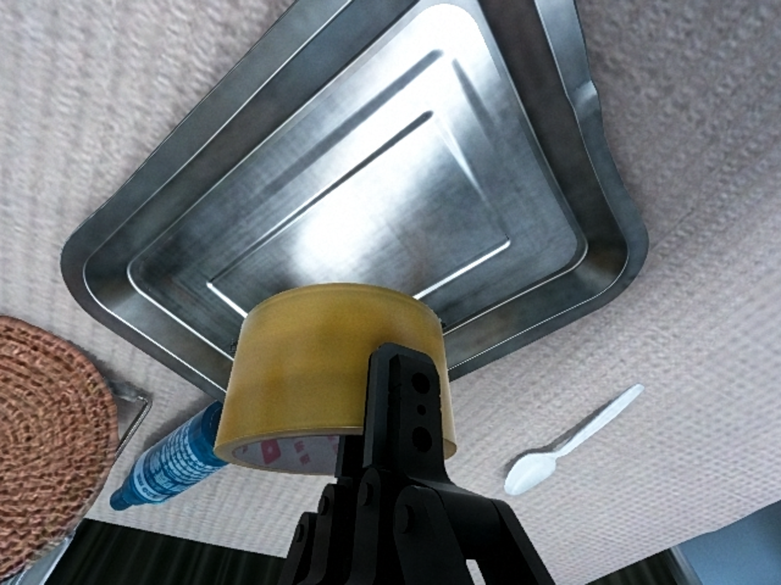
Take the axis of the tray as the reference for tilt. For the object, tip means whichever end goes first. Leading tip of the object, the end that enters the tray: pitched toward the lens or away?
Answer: Toward the lens

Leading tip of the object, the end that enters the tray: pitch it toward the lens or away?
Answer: Away

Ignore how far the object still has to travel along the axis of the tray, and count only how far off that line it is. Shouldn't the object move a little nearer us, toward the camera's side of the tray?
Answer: Yes

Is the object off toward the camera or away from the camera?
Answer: away from the camera

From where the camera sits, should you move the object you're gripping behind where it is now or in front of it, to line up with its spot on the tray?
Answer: In front

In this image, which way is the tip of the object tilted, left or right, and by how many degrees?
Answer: Left, 5 degrees

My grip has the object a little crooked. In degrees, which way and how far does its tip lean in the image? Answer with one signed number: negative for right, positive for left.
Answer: 5°
